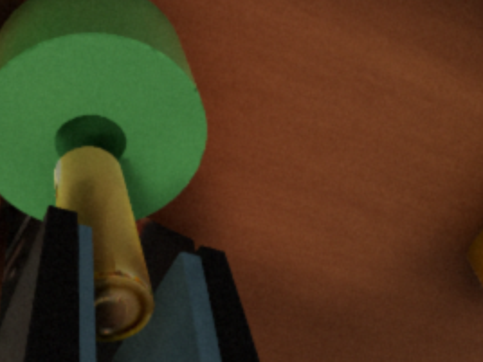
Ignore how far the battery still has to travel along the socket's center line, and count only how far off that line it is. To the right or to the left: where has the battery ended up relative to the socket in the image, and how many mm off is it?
To the left, 0.9 mm

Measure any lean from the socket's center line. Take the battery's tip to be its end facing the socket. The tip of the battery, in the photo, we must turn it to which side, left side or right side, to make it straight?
right

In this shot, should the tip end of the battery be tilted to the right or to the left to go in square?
It should be tilted to the right.

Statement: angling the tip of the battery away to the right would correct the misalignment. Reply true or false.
true

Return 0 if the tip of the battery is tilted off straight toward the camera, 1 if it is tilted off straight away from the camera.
1

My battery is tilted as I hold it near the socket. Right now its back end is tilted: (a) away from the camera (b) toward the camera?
b

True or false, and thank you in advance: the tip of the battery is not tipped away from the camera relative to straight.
False

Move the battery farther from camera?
Yes

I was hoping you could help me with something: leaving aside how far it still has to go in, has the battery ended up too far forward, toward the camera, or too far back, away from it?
forward
